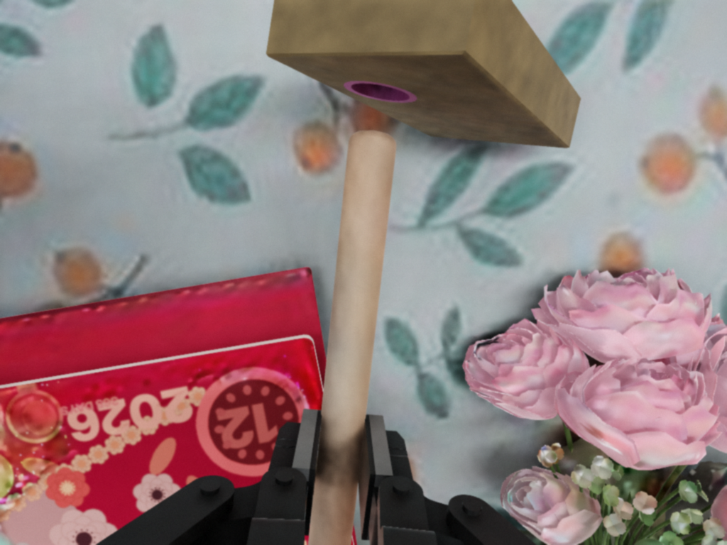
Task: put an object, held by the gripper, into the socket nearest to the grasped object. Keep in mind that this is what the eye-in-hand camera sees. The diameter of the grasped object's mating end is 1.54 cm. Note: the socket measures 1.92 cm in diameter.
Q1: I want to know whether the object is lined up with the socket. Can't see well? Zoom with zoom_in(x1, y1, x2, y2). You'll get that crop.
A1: zoom_in(260, 50, 530, 320)
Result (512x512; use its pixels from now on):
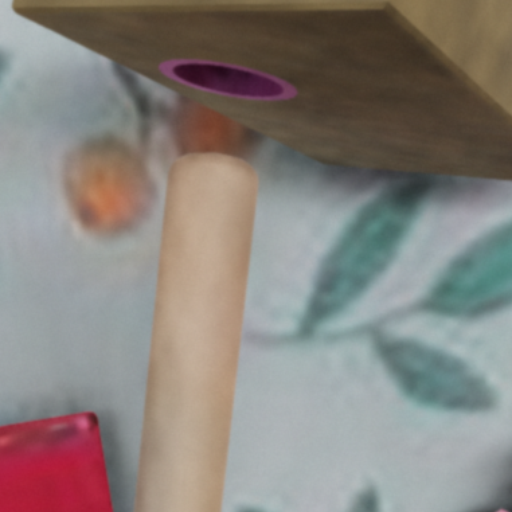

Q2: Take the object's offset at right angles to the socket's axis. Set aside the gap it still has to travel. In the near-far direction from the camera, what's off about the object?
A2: It's too near the camera.

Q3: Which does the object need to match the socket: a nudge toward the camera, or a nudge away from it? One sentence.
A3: It needs a nudge away from the camera.
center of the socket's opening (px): (228, 80)
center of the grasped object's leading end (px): (215, 152)
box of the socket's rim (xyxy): [172, 63, 283, 96]
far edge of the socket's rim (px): (225, 92)
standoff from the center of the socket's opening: 12.6 mm
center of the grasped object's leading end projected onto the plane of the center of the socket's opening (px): (229, 75)
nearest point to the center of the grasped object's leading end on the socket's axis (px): (214, 155)
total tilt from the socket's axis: 4°
